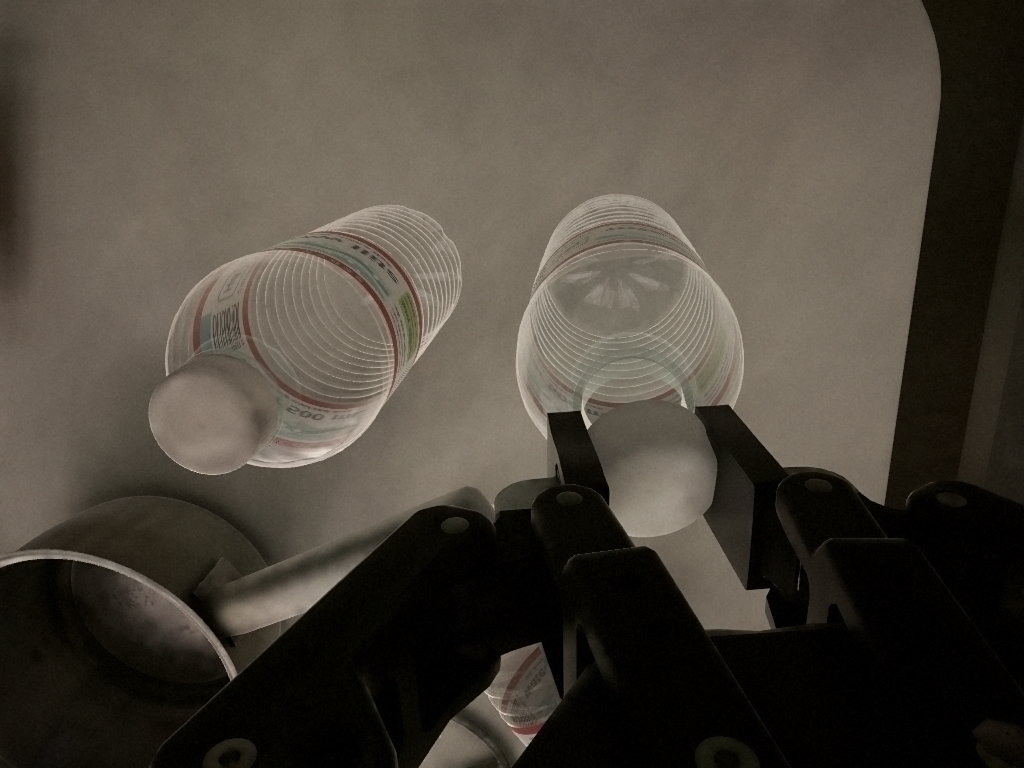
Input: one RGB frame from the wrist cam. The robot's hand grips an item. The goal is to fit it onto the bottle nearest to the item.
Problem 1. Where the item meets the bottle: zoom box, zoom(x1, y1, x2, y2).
zoom(470, 290, 790, 610)
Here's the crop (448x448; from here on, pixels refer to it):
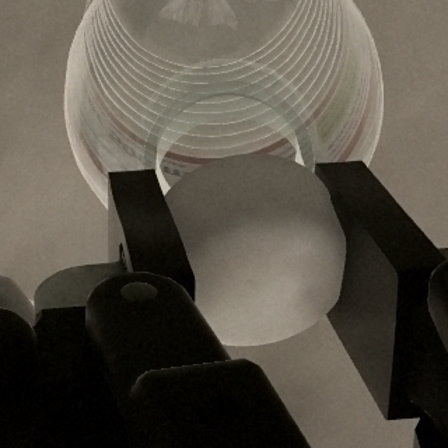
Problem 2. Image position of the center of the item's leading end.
[241, 230]
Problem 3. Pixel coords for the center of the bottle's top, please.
[228, 164]
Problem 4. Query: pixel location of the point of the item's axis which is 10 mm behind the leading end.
[255, 274]
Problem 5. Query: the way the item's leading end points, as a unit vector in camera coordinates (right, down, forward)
[-0.06, -0.55, 0.83]
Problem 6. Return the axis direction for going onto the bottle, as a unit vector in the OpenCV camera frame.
[0.10, -0.33, 0.94]
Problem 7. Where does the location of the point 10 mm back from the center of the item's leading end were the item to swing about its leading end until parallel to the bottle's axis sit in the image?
[246, 259]
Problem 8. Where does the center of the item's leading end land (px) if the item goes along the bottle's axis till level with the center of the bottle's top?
[233, 174]
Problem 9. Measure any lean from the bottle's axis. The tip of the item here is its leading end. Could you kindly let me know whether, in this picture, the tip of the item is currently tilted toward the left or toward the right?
The tip is tilted toward the left.
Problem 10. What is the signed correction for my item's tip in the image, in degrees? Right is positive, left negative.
6°
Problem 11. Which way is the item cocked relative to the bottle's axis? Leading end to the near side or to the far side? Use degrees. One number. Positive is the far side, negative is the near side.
-16
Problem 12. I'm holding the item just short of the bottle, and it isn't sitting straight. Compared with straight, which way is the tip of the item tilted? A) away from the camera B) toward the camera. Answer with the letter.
B
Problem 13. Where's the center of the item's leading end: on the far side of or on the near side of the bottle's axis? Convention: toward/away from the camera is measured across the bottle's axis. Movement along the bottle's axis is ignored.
far side
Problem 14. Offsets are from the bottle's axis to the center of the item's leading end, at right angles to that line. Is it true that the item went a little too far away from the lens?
Yes
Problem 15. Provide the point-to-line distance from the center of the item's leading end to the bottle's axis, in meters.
0.0021
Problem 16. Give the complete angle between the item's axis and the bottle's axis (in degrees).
17
